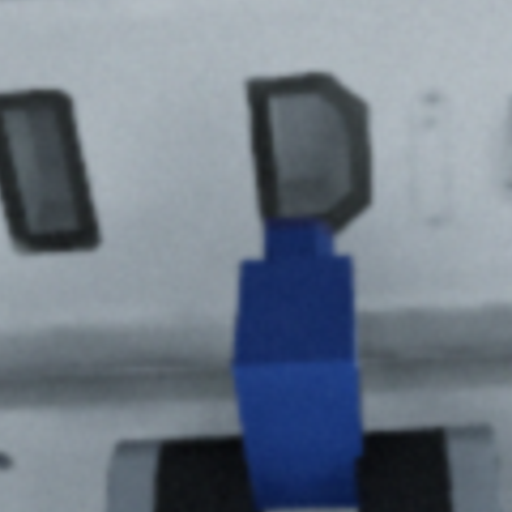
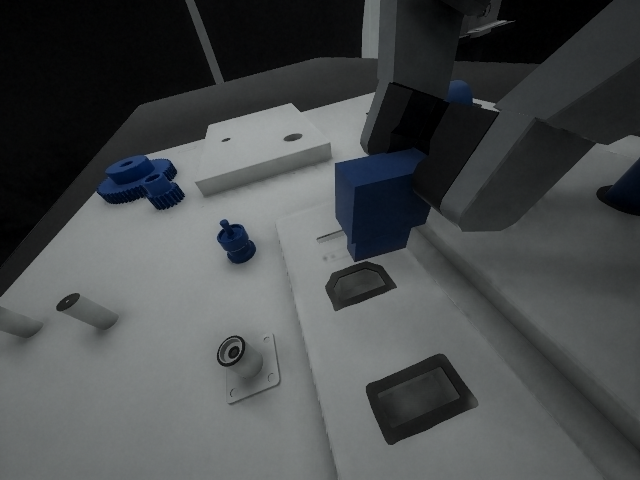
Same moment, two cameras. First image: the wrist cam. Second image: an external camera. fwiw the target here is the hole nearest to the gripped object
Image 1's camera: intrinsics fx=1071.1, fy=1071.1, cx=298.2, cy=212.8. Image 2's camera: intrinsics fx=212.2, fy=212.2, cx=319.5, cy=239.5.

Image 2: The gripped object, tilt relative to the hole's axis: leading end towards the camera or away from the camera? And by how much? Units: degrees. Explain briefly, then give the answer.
If it were straight, the gripped object would be seen about 42° from end-on
It's seen about 45° from end-on
Its tail end leans 45 - 42 = 3° away from the camera, so its leading end points towards the camera
Answer: towards, 3°

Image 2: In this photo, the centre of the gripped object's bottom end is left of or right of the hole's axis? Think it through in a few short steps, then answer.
Leading end at (374, 246), hole at (357, 282)
Gap along the axis ≈ 18.6 mm
Pushed straight in, it lands at (373, 279)
Its miss has a component of 16.0 px right
Scale that way ≈ 2.71 px/mm
Offset = 16.0 / 2.71 = 5.9 mm
Answer: right

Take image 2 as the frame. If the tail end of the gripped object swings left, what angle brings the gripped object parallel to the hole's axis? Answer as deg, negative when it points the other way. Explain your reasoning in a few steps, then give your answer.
Leading end at (374, 246)
20 mm back along its center line: (383, 190)
If it were straight, that would be at (376, 192)
The difference has a component of 7.1 px right
At about 4.17 px/mm, that's 7.1 / 4.17 = 1.7 mm
Its tail end leans asin(1.7 / 20) = 5° that way, so its leading end points left
Answer: 5

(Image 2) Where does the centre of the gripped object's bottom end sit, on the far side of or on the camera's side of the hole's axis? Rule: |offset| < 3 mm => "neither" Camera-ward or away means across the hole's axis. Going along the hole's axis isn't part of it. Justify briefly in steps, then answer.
Image 2: leading end at (374, 246), hole at (357, 282)
Image 1: leading end at (304, 273), hole at (311, 158)
Let g be the gap along the axis, d the offset away from image 2's camera, and s the offset to the right in image 2
s ≈ 5.9 mm
In image 2 it looks 11.0 mm out along the axis: 0.53 g + 0.84 d - 0.06 s = 11.0
In image 1 it looks -0.5 mm across the axis (right is positive): 0.94 d - 0.33 s = -0.5
Solving: g = 19.0 mm, d = 1.5 mm
Answer: neither
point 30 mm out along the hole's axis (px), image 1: (307, 284)
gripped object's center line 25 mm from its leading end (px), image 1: (302, 427)
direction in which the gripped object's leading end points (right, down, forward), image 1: [0.01, -0.58, 0.81]
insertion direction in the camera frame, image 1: [0.02, -0.50, 0.87]
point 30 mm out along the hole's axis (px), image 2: (353, 223)
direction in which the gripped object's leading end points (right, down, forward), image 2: [0.07, 0.72, 0.69]
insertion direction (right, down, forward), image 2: [0.16, 0.69, 0.71]
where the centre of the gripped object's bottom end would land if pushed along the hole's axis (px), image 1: (306, 198)
